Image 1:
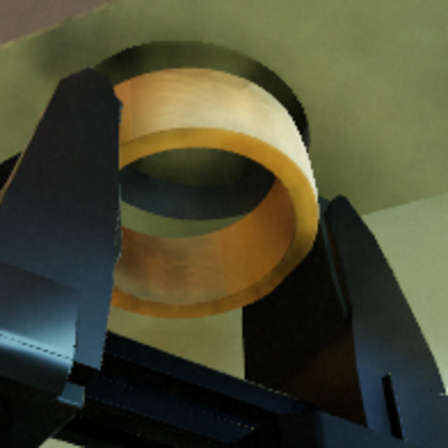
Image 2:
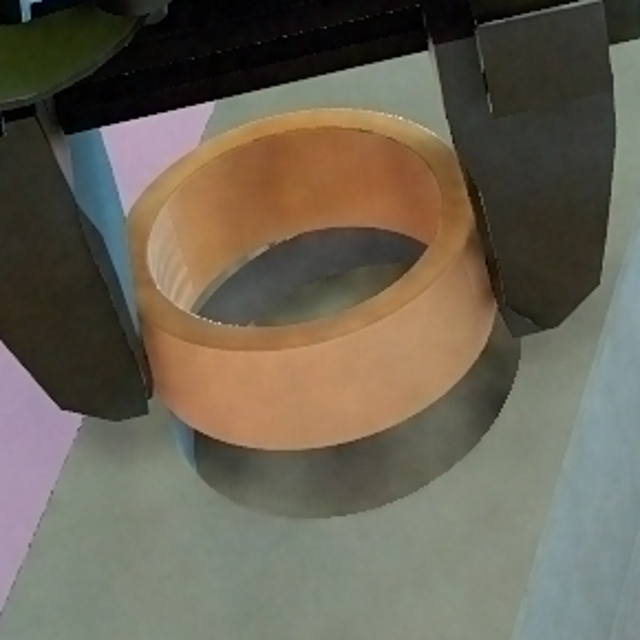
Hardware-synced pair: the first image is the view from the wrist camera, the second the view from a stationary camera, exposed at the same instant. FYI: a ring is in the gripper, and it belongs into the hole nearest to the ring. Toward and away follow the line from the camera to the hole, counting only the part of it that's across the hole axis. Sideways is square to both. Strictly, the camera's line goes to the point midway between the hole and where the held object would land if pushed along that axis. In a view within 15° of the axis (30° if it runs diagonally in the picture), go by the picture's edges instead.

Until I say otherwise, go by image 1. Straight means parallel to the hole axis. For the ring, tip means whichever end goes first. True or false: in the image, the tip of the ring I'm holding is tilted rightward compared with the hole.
False

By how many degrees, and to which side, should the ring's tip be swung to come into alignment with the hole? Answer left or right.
10 degrees, right

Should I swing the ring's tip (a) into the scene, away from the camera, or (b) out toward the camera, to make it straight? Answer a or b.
b
